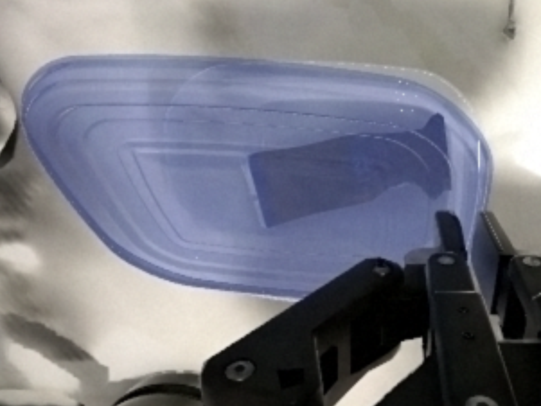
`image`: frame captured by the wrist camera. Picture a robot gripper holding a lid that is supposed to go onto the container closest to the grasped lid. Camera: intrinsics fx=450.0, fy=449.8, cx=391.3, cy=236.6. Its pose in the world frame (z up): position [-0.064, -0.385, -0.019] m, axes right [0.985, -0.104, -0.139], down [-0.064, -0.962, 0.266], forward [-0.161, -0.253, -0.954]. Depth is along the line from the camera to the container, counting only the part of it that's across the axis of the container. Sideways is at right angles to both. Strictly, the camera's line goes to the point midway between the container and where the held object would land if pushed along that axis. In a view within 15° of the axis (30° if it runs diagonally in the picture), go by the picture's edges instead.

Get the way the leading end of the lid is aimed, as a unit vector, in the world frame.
[0.03, 0.58, -0.81]
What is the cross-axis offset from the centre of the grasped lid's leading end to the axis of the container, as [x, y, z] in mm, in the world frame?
[4.6, -2.4, 0.0]
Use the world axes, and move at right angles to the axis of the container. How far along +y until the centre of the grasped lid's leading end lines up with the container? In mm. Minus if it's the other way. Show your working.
Move toward the bottom of the picture ≈ 4.0 mm, along [0.38, -0.93, 0.00]
Move to the far side ≈ -3.4 mm, along [-0.93, -0.38, 0.00]
y: 4.0 × -0.93 + -3.4 × -0.38 = -2.4 mm
So: -2.4
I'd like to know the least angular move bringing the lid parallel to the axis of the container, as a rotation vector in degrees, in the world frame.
[-35, 2, 0]
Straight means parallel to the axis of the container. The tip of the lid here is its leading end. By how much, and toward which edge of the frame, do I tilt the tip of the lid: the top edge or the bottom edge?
32° toward the bottom edge
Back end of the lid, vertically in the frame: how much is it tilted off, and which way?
32°, down
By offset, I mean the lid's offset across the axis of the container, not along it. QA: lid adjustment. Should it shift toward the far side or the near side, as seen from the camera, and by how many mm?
Near side, 3.4 mm
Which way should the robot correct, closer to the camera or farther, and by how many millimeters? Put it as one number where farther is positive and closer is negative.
-3.4 mm
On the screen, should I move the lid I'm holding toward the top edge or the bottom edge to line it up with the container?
bottom
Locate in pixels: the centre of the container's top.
[315, 192]
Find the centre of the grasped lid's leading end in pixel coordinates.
[272, 205]
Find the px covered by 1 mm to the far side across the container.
2.0
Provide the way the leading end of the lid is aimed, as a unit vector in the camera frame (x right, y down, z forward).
[0.08, -0.78, 0.63]
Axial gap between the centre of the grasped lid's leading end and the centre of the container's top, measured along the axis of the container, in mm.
40.5 mm
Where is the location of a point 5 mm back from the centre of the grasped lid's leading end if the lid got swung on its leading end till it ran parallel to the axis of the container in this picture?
[266, 207]
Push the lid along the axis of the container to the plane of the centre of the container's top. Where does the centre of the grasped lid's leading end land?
[305, 188]
